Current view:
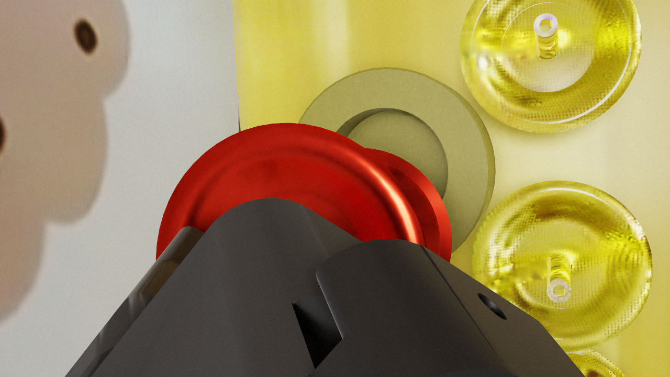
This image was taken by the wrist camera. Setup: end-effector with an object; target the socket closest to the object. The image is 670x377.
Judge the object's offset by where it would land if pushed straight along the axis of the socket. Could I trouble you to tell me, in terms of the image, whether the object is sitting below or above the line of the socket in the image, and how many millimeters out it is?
Below, 19 mm
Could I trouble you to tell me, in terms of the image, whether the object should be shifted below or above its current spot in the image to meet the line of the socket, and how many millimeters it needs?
Above, 19 mm
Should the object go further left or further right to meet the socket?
left
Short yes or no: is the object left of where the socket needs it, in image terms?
No
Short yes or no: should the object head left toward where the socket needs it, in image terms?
Yes
